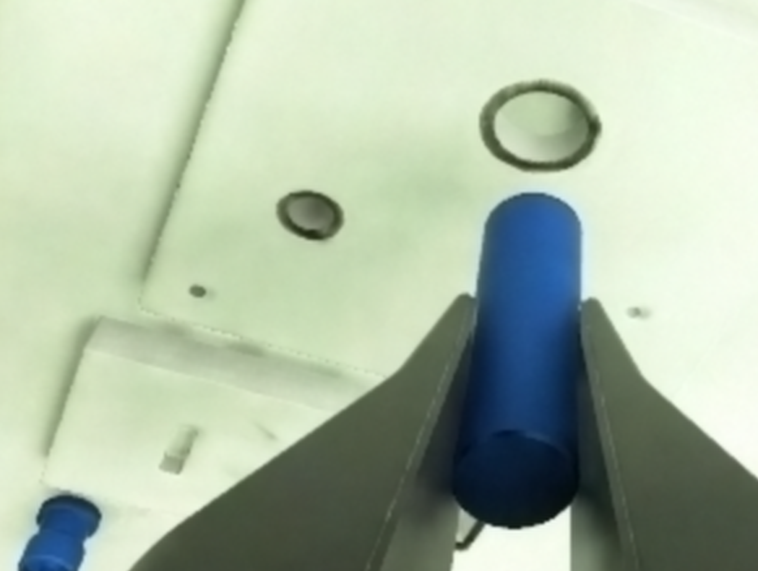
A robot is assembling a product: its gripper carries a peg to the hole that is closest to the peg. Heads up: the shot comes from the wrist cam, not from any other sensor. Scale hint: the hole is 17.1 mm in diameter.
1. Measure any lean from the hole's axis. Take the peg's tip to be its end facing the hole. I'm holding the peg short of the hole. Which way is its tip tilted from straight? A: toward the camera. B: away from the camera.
B
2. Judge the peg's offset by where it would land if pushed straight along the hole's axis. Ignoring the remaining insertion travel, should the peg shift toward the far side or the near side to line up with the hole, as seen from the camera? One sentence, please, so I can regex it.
It should shift toward the far side.
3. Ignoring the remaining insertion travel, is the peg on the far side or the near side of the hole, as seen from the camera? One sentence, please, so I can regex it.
It is on the near side.
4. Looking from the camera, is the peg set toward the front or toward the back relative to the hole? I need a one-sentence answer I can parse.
It is set toward the front.
